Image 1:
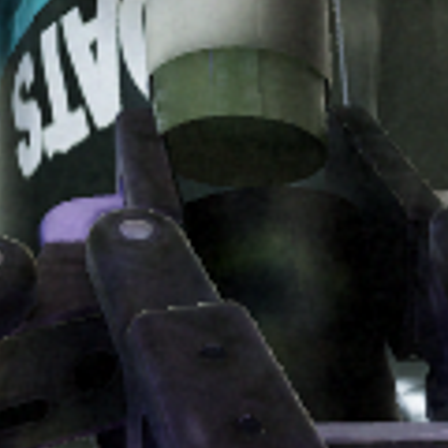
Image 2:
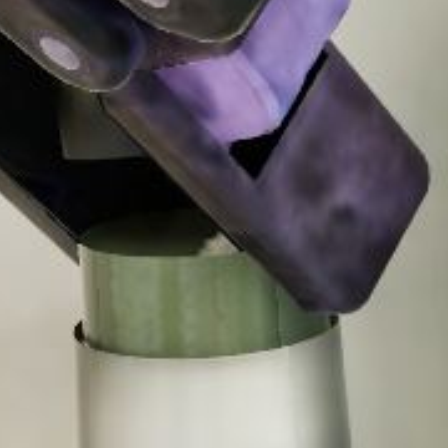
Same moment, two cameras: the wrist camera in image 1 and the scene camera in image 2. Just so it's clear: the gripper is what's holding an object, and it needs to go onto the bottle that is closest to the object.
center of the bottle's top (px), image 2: (200, 230)
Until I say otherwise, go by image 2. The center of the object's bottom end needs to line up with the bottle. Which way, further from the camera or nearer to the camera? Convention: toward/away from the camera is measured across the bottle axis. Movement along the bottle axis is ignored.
nearer
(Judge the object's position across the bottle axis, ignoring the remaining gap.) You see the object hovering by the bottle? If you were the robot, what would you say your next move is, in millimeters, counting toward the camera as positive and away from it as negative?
+4.5 mm
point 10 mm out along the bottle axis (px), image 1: (241, 219)
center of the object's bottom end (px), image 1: (258, 226)
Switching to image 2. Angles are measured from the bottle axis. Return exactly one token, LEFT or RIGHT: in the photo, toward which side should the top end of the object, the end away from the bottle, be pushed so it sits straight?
RIGHT
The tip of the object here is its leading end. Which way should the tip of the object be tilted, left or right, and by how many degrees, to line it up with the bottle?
Left, 4 degrees
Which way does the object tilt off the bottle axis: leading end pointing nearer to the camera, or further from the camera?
nearer
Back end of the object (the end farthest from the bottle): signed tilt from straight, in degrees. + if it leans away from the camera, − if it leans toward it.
4°
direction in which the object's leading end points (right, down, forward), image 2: [0.13, 0.96, 0.23]
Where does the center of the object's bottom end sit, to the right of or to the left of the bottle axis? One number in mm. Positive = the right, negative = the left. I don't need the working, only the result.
0.6
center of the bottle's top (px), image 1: (239, 154)
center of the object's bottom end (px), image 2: (199, 137)
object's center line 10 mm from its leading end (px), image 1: (268, 296)
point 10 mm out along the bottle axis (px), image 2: (194, 140)
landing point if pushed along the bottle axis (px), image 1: (256, 164)
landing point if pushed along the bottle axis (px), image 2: (204, 222)
